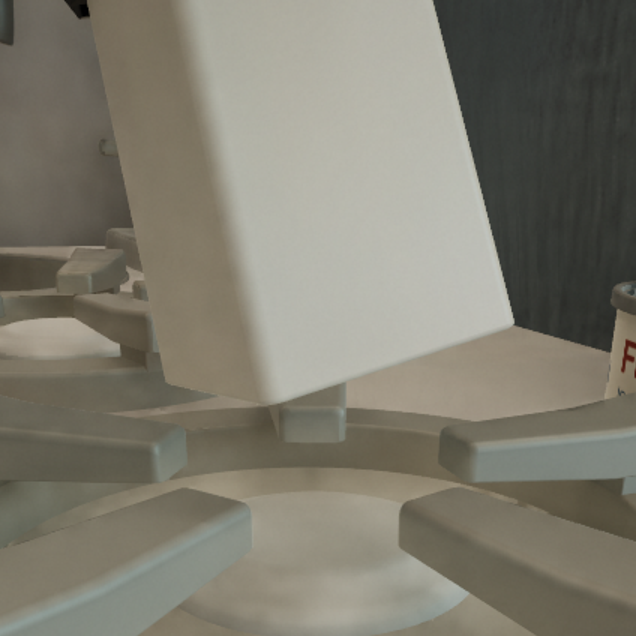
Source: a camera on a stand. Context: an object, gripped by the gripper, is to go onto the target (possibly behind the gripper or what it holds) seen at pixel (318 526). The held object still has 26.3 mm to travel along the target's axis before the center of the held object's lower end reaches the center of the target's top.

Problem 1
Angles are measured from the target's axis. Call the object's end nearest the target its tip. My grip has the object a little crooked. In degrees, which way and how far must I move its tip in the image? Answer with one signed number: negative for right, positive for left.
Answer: 13.7°
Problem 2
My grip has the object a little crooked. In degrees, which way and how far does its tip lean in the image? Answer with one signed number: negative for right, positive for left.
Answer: -13.7°
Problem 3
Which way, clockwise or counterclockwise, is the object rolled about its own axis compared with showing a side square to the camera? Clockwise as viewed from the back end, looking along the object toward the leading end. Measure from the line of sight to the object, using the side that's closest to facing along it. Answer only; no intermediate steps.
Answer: Counterclockwise
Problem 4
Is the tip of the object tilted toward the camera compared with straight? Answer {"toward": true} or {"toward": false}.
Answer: {"toward": true}
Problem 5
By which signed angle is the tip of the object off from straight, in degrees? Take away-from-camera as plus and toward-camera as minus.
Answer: -2.7°
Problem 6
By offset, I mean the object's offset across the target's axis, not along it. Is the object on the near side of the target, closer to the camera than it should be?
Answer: Yes
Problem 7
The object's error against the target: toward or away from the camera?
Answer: Toward
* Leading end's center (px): x=331, y=356
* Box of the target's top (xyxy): [200, 486, 432, 576]
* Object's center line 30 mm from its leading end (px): x=275, y=110
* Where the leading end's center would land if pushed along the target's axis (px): x=330, y=536
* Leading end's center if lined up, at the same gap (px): x=319, y=350
